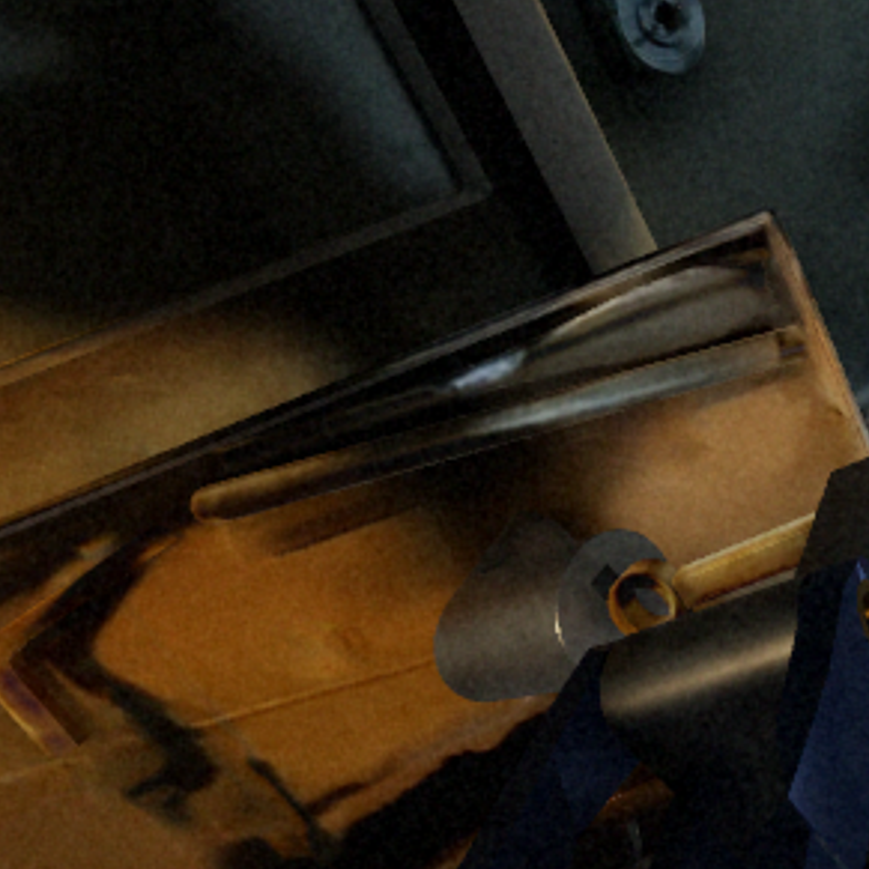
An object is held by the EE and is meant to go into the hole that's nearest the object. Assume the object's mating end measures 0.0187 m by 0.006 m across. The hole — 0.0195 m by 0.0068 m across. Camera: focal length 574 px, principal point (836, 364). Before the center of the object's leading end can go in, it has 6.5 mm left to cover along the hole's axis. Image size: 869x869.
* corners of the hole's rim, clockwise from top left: (607, 563), (652, 616), (638, 639), (590, 583)
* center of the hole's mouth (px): (622, 601)
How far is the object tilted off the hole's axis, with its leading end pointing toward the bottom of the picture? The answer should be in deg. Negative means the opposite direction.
6
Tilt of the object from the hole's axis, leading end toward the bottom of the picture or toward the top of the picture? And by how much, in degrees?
down, 6°
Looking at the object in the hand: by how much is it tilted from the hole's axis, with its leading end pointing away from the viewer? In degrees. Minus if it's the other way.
-9
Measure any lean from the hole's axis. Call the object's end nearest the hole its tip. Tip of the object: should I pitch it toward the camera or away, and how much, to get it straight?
Away, 9°
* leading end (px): (621, 614)
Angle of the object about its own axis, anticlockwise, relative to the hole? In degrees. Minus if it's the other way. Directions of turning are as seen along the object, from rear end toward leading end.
-9
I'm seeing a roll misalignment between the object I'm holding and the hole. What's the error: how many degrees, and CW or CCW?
9° CW
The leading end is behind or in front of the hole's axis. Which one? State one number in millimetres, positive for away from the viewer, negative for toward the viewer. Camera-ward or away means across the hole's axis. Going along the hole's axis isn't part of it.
-5.9
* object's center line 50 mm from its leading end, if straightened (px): (785, 575)
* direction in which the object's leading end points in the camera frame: [-0.86, 0.43, 0.28]
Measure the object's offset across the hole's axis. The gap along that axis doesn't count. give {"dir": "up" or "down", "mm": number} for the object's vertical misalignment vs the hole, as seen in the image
{"dir": "down", "mm": 3.0}
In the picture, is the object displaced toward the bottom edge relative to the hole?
Yes
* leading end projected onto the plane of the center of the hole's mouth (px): (603, 618)
